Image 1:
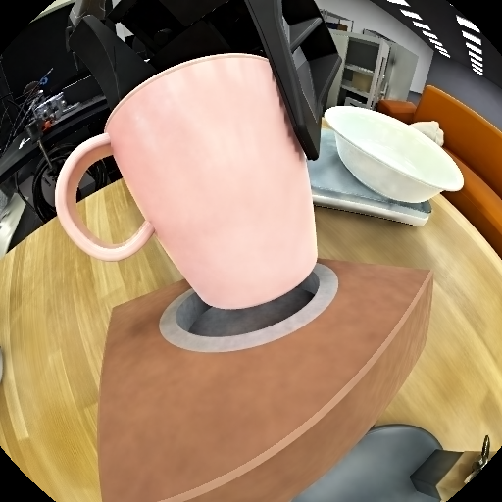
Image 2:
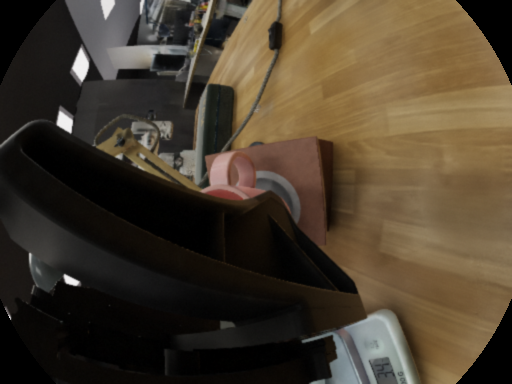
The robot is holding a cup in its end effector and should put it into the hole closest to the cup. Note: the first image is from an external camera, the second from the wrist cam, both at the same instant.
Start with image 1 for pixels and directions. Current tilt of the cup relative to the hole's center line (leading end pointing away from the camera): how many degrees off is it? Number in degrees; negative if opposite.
+8
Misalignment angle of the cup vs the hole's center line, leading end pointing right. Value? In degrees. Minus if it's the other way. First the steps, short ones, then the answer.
Leading end at [257, 271]
50 mm back along its center line: [208, 144]
If it were straight, that would be at [223, 144]
The difference has a component of 14.7 px left
At about 2.82 px/mm, that's 14.7 / 2.82 = 5.2 mm
Its tail end leans asin(5.2 / 50) = 6° that way, so its leading end points right
Answer: +6
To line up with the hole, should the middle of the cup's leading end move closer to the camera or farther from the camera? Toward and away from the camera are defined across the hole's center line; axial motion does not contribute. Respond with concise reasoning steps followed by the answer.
Image 1: leading end at [257, 271], hole at [245, 292]
Image 2: leading end at [266, 218], hole at [263, 207]
Let g be the gap along the axis, d the offset away from image 1's camera, and s the offset to the right in image 1
s ≈ 6.5 mm
In image 1 it looks 6.7 mm out along the axis: 0.92 g + 0.38 d - 0.02 s = 6.7
In image 2 it looks 8.8 mm across the axis (down is positive): 0.88 d + 0.48 s = 8.8
Solving: g = 4.8 mm, d = 6.5 mm
Answer: Closer
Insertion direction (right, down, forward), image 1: [0.25, 0.94, 0.21]
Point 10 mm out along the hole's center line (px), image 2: [259, 211]
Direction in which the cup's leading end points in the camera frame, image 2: [0.45, -0.06, 0.89]
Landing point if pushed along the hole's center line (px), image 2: [267, 216]
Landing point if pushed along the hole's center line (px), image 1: [260, 282]
